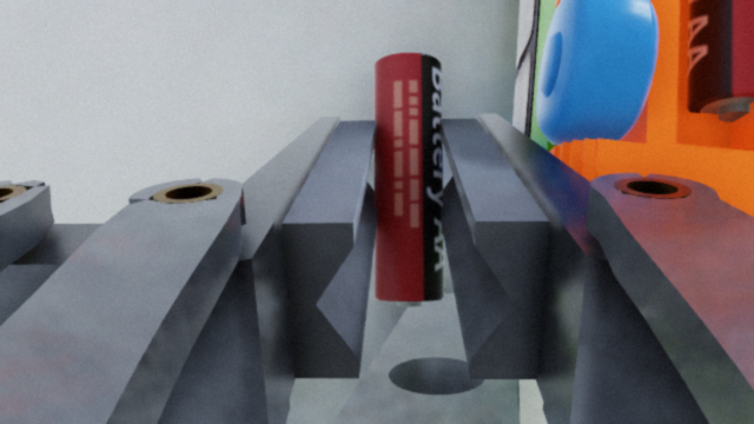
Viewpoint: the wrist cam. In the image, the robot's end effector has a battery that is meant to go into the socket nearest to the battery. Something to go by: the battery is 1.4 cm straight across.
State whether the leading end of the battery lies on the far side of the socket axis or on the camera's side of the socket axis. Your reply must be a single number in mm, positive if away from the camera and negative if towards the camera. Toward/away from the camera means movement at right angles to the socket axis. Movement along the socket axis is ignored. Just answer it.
3
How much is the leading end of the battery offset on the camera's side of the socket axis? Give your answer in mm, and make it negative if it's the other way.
-3
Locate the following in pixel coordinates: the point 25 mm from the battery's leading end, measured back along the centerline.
[408, 182]
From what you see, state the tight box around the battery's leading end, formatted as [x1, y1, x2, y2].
[376, 303, 443, 308]
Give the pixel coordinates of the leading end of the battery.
[409, 305]
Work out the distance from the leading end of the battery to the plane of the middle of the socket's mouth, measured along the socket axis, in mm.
13
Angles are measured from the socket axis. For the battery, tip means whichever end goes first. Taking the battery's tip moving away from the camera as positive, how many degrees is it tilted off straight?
-12°
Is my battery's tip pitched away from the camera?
No.
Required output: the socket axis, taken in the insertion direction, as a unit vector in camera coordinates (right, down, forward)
[0.03, 0.99, 0.11]
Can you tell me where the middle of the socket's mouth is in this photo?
[436, 374]
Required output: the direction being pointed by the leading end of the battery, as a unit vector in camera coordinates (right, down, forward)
[0.00, 1.00, -0.09]
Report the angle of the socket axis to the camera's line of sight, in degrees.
68
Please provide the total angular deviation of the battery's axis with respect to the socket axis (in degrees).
12
